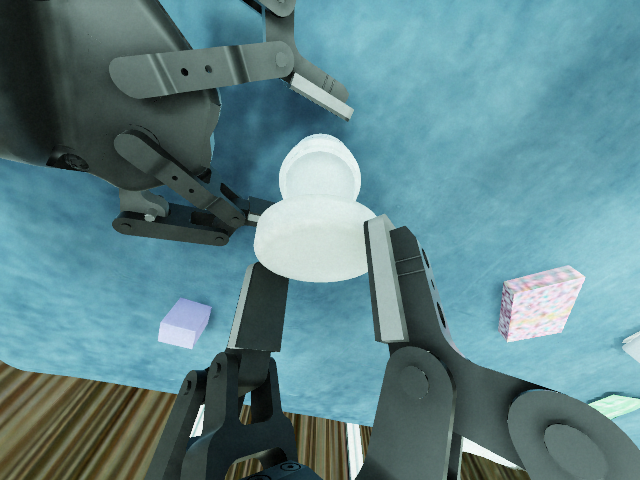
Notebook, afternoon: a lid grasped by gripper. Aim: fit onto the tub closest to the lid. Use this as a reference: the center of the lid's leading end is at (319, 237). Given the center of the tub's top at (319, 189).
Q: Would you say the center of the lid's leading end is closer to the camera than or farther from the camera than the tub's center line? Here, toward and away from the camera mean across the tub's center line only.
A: farther
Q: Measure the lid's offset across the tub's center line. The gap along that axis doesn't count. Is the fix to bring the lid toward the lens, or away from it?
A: Toward the lens, 11.2 mm.
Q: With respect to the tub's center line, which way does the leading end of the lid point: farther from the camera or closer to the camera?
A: closer
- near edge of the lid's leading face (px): (321, 193)
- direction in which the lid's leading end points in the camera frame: [0.02, -0.84, 0.54]
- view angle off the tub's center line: 19°
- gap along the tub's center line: 32.9 mm
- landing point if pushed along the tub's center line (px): (320, 207)
